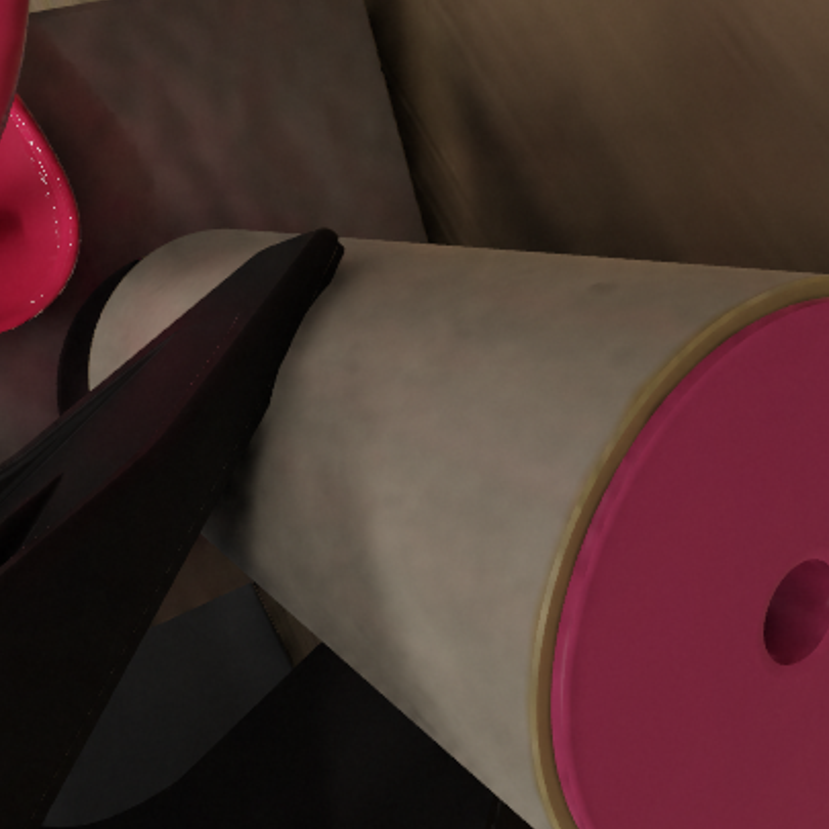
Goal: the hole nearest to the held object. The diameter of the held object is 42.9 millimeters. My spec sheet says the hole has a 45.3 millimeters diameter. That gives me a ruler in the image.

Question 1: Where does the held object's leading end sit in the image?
(224, 368)
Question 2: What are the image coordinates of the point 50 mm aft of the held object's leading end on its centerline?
(393, 439)
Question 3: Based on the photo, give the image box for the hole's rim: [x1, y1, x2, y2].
[57, 246, 326, 525]
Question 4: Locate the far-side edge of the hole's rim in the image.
(326, 399)
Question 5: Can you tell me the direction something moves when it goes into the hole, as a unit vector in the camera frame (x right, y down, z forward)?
[-0.43, -0.07, 0.90]
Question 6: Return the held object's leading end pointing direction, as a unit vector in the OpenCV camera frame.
[-0.47, -0.20, 0.86]
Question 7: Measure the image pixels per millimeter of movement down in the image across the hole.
6.2
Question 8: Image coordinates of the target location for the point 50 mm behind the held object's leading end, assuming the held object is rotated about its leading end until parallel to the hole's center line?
(373, 378)
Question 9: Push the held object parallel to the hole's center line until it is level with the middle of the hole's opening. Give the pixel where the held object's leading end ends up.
(211, 367)
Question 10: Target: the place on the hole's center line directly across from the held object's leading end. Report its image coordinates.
(212, 389)
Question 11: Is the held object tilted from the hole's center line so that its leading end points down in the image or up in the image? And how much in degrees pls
Up, 7 degrees
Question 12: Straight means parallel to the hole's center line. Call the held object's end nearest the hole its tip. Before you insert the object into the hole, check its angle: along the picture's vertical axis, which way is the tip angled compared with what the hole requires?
Up
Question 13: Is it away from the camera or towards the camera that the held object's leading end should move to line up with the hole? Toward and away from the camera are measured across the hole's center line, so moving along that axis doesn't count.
Towards
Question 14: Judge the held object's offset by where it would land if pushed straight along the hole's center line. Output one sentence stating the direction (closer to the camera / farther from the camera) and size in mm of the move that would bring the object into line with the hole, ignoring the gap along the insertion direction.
Move it 2 mm closer to the camera.
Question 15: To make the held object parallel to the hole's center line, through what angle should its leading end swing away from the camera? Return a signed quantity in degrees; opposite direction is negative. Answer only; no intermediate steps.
+4
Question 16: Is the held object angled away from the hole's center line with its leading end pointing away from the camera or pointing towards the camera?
Towards
